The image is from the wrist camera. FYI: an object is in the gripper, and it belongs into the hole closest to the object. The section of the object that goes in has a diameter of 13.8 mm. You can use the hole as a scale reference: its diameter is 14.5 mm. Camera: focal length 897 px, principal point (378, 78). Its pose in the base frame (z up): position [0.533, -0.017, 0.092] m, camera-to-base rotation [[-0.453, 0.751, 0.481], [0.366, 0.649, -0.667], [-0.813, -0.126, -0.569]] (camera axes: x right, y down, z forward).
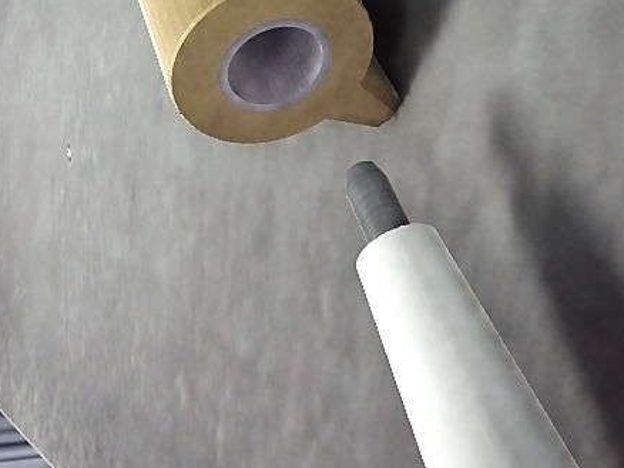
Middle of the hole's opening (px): (276, 66)
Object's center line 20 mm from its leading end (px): (418, 296)
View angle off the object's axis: 58°
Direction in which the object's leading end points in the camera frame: [-0.37, -0.71, 0.60]
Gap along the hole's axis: 20 mm
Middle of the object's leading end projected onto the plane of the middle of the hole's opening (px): (310, 75)
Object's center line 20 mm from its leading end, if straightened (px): (419, 287)
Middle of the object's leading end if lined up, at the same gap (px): (322, 163)

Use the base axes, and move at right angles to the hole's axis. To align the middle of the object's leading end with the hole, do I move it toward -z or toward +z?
+z

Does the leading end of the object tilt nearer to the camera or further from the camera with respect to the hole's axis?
Nearer

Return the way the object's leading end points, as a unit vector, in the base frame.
[-0.07, -1.00, 0.05]

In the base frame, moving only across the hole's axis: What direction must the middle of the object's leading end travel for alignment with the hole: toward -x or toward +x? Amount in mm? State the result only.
1 mm -x

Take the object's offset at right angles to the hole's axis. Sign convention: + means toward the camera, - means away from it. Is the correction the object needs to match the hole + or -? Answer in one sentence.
The correction is +.
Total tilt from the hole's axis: 6°
